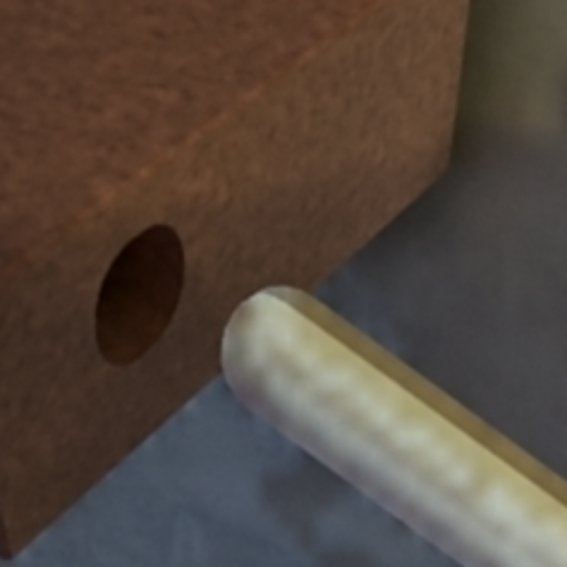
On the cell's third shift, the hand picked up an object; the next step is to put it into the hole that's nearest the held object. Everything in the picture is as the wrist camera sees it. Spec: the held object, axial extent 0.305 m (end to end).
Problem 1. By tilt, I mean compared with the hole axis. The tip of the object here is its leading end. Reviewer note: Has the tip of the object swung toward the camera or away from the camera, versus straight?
The tip has swung 2° away from the camera.
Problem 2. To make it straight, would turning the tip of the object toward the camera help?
Yes
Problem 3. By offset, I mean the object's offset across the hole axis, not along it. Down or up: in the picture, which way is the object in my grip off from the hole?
up
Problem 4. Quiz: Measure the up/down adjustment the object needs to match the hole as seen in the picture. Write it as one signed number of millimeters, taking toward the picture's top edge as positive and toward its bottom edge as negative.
-2.0 mm
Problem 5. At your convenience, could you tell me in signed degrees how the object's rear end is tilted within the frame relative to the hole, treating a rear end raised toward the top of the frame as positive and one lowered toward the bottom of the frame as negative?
-6°
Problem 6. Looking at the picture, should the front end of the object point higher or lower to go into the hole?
lower
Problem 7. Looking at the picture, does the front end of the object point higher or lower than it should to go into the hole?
higher
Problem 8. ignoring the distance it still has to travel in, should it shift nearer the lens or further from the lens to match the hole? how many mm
further from the lens, 5.8 mm
